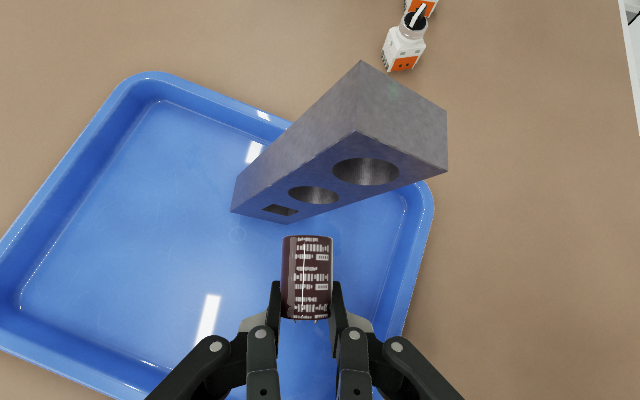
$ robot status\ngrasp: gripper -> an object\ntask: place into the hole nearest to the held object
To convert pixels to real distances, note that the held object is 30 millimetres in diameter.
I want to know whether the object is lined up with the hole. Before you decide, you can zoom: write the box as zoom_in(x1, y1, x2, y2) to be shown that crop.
zoom_in(180, 100, 440, 360)
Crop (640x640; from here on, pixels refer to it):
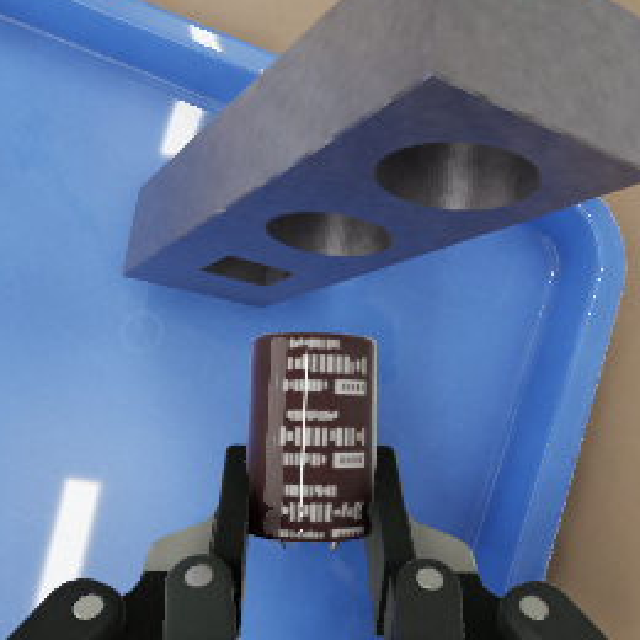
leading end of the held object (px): [314, 338]
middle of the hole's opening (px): [329, 235]
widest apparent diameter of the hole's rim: 129 px
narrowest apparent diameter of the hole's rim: 41 px
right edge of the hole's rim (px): [393, 243]
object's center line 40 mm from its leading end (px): [309, 513]
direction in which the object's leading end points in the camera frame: [0.02, -0.98, 0.22]
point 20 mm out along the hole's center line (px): [320, 307]
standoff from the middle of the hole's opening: 30.7 mm
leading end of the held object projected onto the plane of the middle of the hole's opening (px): [328, 219]
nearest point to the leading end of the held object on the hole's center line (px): [316, 347]
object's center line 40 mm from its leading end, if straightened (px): [293, 514]
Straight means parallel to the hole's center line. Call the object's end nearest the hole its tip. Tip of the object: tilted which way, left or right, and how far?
5° to the left
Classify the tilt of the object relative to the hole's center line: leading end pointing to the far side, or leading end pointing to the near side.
near side
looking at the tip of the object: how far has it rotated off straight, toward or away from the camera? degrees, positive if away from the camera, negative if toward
-5°
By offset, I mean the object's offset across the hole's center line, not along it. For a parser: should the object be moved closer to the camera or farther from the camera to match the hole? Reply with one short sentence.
It should be moved farther from the camera.
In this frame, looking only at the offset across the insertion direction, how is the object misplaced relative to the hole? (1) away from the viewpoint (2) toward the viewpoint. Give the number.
2
